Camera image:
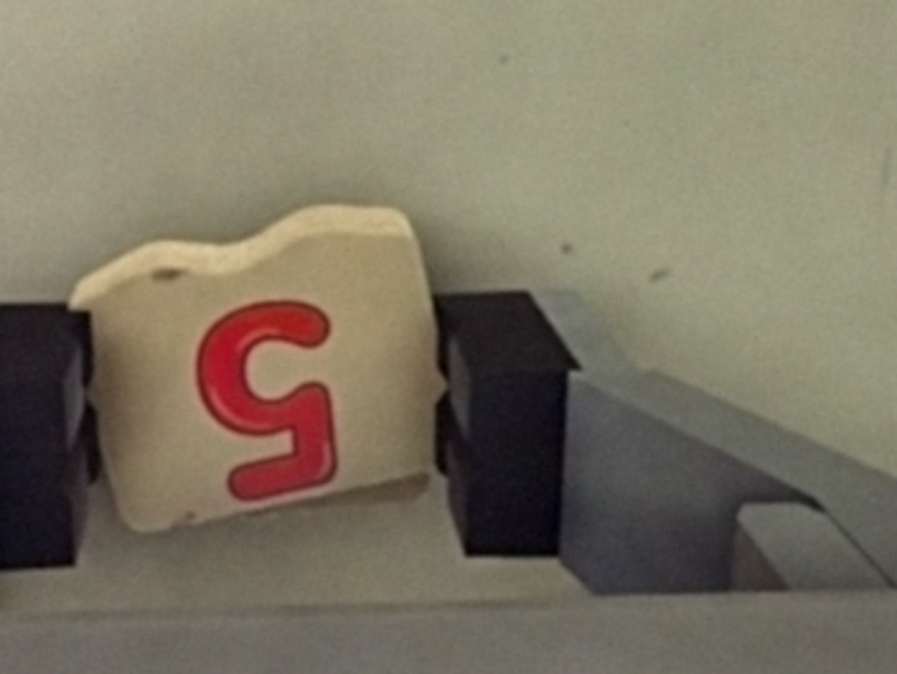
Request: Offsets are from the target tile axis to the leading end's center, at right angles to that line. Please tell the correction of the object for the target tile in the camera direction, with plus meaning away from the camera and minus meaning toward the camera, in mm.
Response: +8.8 mm

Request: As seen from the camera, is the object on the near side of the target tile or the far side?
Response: near

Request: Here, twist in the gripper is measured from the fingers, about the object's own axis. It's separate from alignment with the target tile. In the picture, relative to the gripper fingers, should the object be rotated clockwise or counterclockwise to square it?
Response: It should be rotated clockwise.

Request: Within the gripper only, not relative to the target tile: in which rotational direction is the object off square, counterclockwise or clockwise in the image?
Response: Counterclockwise

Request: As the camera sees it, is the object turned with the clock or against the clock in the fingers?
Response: against

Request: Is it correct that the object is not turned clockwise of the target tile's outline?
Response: Yes
